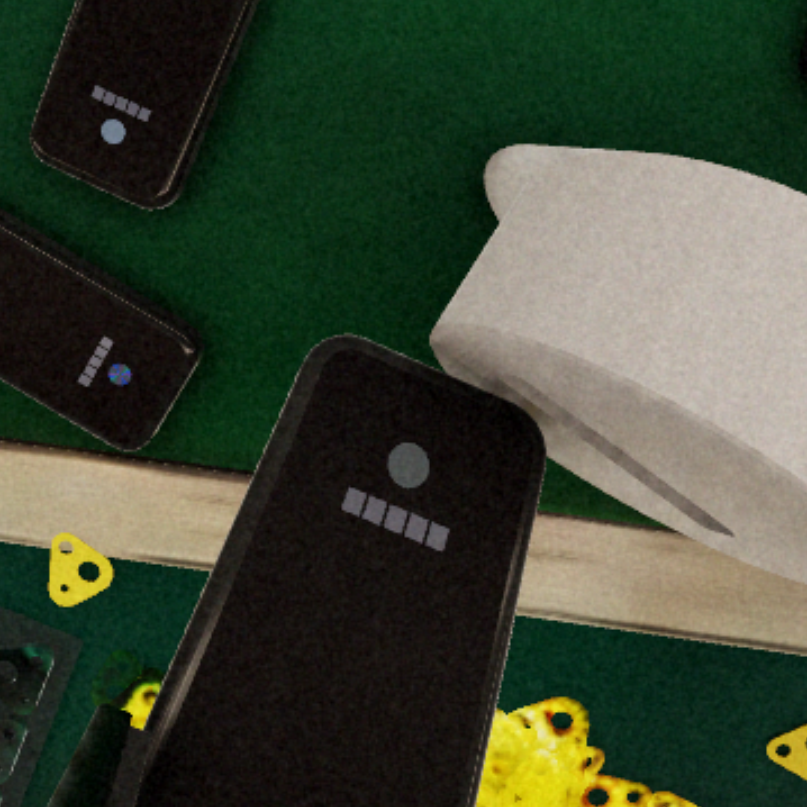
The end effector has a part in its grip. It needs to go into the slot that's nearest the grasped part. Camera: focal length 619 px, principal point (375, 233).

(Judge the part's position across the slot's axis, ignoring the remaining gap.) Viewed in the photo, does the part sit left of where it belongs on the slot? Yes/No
Yes

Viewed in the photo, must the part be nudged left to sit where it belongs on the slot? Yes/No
No

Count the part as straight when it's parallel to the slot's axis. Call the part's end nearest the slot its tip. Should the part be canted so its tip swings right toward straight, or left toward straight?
Right

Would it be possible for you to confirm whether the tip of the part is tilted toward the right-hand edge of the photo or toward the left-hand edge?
It is tilted toward the left-hand edge.

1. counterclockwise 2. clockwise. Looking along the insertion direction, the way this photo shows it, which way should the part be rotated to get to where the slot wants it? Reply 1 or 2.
2

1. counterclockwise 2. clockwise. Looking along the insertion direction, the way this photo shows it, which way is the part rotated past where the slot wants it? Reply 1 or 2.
1

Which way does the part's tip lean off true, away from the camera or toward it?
Away
